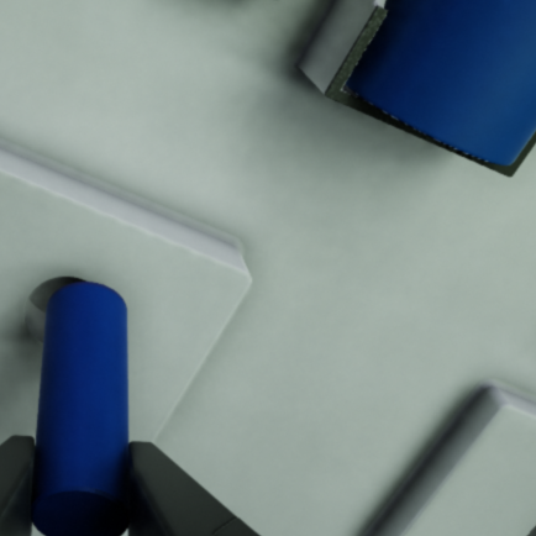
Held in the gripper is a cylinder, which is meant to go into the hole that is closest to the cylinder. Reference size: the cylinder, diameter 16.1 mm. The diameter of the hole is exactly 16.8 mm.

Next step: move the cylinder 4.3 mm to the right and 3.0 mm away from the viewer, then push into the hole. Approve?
No. That move goes the wrong way. Swing the cylinder's rear end 6 degrees to the right and 14 degrees toward the viewer, pivoting on its leading end. Shift the cylinder 4.3 mm to the left and 3.0 mm away from the viewer. Then slide it straight in.

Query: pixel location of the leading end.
(86, 310)

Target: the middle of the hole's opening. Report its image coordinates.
(65, 313)

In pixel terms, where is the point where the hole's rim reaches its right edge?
(106, 309)

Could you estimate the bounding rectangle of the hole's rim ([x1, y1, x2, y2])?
[24, 277, 106, 348]

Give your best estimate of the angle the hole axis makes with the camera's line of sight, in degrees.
29 degrees

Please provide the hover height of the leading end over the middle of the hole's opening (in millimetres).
4.6 mm

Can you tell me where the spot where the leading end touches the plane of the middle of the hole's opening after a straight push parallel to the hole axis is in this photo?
(85, 298)
